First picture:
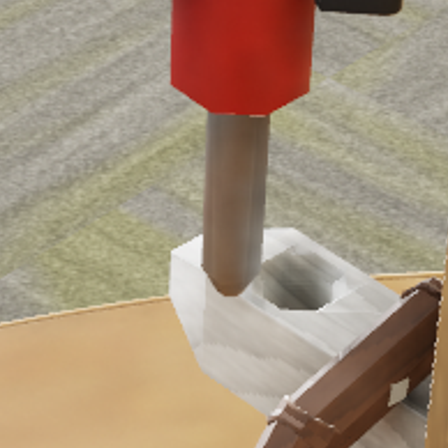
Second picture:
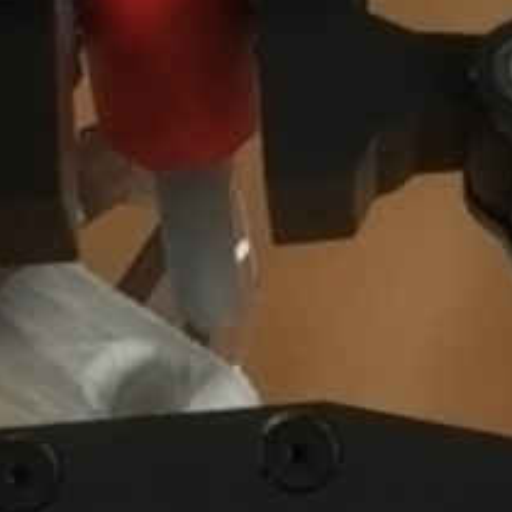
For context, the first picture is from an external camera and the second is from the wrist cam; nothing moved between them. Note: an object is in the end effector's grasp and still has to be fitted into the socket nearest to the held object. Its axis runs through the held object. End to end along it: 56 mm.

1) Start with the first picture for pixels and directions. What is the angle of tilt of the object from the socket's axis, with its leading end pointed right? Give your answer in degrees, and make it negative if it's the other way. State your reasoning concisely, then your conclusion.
Leading end at (230, 290)
30 mm back along its center line: (241, 50)
If it were straight, that would be at (243, 37)
The difference has a component of 0.4 px left
At about 10.72 px/mm, that's 0.4 / 10.72 = 0.0 mm
Its rear end leans asin(0.0 / 30) = 0° that way
Final answer: 0

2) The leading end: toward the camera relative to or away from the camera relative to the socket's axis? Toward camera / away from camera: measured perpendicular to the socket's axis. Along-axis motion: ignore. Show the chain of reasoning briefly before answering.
The first picture: leading end at (230, 290), socket at (298, 282)
The second picture: leading end at (210, 322), socket at (137, 384)
Let g be the gap along the axis, d the offset away from the first picture's camera, and s the offset to the right in the first picture
s ≈ -6.9 mm
In the first picture it looks -1.3 mm out along the axis: 0.8 g + 0.6 d + 0.01 s = -1.3
In the second picture it looks 4.0 mm out along the axis: 0.53 g - 0.84 d + 0.11 s = 4.0
Solving: g = 1.8 mm, d = -4.5 mm
Final answer: toward

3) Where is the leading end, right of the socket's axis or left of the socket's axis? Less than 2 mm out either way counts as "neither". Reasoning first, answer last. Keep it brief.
Leading end at (230, 290), socket at (298, 282)
Gap along the axis ≈ 1.8 mm
Pushed straight in, it lands at (229, 304)
Its miss has a component of 67.9 px left
Scale that way ≈ 9.84 px/mm
Offset = 67.9 / 9.84 = 6.9 mm
Final answer: left

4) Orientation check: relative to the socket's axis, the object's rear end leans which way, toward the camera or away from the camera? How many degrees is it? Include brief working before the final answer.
If it were straight, the object would be seen about 53° from end-on
It's seen about 49° from end-on
Its rear end leans 53 - 49 = 4° toward the camera, so its leading end points away from the camera
Final answer: toward, 4°
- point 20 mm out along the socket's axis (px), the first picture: (310, 120)
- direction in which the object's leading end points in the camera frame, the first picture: [-0.08, 0.73, 0.68]
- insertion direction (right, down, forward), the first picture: [-0.08, 0.78, 0.62]
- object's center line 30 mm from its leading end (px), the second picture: (178, 86)
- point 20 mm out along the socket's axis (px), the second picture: (110, 253)
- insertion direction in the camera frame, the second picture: [0.07, 0.58, 0.81]
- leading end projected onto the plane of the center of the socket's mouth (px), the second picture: (212, 333)
